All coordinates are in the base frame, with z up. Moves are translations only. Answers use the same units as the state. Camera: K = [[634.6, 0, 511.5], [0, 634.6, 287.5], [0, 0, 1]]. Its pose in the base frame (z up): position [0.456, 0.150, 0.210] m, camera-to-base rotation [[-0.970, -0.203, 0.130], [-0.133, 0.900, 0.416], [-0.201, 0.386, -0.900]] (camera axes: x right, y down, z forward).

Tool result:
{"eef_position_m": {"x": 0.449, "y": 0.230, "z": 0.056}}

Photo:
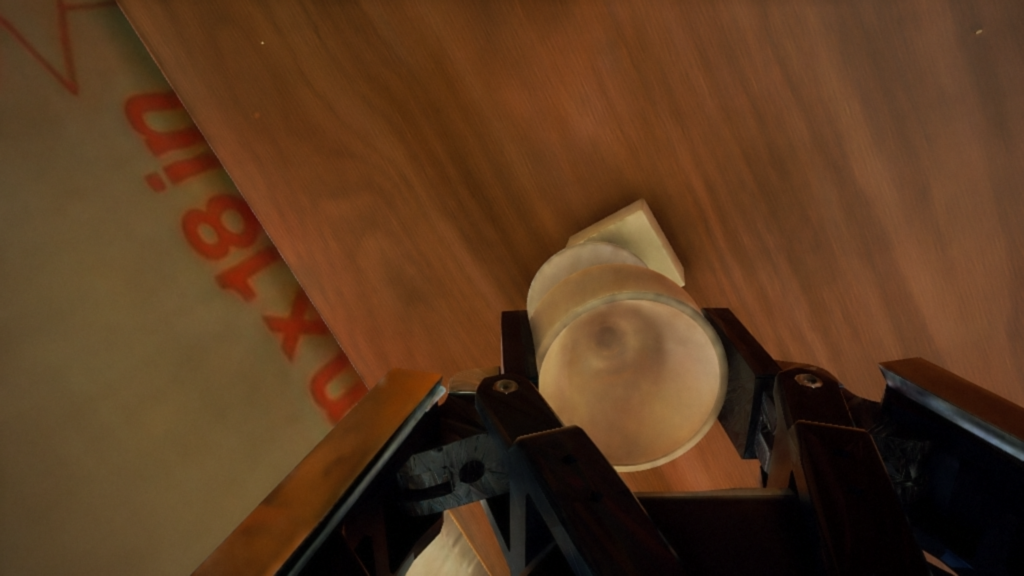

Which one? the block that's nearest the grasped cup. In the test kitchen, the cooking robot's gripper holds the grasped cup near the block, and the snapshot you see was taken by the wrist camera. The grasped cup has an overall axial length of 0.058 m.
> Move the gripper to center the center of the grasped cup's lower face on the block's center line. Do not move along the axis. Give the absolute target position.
{"x": 0.441, "y": 0.220, "z": 0.056}
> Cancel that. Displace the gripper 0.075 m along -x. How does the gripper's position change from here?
{"x": -0.075, "y": 0.000, "z": 0.000}
